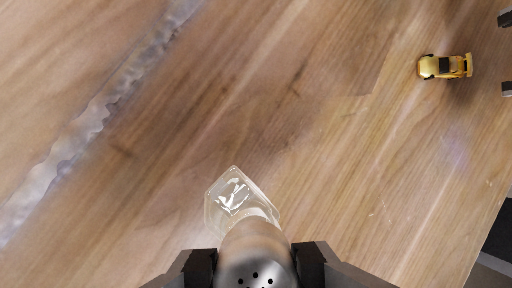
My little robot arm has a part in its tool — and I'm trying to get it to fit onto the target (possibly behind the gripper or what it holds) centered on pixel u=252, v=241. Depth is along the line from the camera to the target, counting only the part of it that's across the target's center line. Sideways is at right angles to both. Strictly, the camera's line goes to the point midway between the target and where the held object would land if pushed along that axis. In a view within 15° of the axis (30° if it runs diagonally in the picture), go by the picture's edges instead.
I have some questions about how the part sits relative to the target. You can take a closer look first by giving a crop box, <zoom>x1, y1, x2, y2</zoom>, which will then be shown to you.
<zoom>160, 148, 300, 288</zoom>
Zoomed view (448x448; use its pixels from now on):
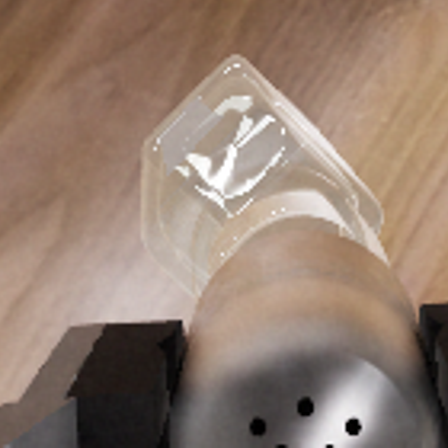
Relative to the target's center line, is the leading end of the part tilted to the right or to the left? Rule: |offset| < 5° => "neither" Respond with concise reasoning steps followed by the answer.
Leading end at (304, 345)
10 mm back along its center line: (304, 394)
If it were straight, that would be at (321, 392)
The difference has a component of 16.9 px to the left
At about 8.3 px/mm, that's 16.9 / 8.3 = 2.0 mm
Its tail end leans asin(2.0 / 10) = 12° that way, so its leading end points to the right
Answer: right
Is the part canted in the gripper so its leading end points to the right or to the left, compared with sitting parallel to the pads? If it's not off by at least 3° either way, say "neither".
neither
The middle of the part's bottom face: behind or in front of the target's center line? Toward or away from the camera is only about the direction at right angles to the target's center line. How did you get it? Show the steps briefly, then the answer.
Leading end at (304, 345), target at (297, 299)
Gap along the axis ≈ 5.4 mm
Pushed straight on, it lands at (296, 323)
Its miss has a component of 21.0 px away from the viewer
Scale that way ≈ 6.35 px/mm
Offset = 21.0 / 6.35 = 3.3 mm
Answer: behind
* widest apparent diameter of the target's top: 210 px
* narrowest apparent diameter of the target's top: 186 px
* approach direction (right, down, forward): [-0.22, 0.00, 0.97]
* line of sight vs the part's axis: 32°
